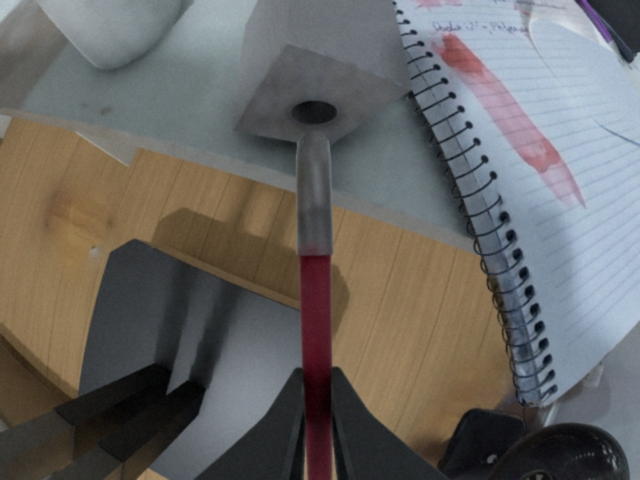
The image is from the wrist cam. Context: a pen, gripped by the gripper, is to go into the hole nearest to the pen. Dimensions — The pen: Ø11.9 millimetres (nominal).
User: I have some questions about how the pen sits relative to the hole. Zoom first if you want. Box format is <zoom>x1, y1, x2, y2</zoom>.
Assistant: <zoom>200, 40, 390, 230</zoom>
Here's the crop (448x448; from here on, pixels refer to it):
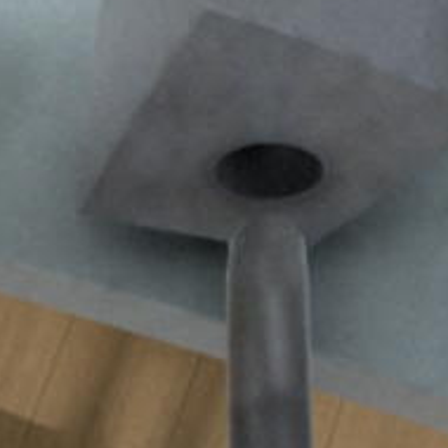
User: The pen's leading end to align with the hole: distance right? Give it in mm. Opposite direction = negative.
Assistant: 0.4
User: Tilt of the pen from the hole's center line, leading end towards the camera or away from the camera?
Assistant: Towards
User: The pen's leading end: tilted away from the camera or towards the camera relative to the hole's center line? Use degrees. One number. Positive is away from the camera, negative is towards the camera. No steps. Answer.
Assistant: -8
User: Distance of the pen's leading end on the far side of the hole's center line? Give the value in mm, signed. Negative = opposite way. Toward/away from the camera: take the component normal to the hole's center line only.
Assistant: 0.4
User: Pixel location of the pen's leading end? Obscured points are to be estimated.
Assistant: (266, 216)
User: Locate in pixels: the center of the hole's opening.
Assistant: (268, 172)
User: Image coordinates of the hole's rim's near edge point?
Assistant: (268, 142)
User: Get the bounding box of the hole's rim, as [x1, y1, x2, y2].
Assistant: [214, 143, 323, 198]
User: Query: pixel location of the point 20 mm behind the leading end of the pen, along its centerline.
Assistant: (268, 354)
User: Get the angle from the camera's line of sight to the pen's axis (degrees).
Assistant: 70
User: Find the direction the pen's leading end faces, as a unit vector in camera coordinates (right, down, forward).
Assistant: [-0.02, -1.00, -0.01]
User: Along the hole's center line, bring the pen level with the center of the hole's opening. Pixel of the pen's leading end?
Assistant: (266, 174)
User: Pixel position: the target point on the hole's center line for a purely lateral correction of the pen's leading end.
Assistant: (269, 215)
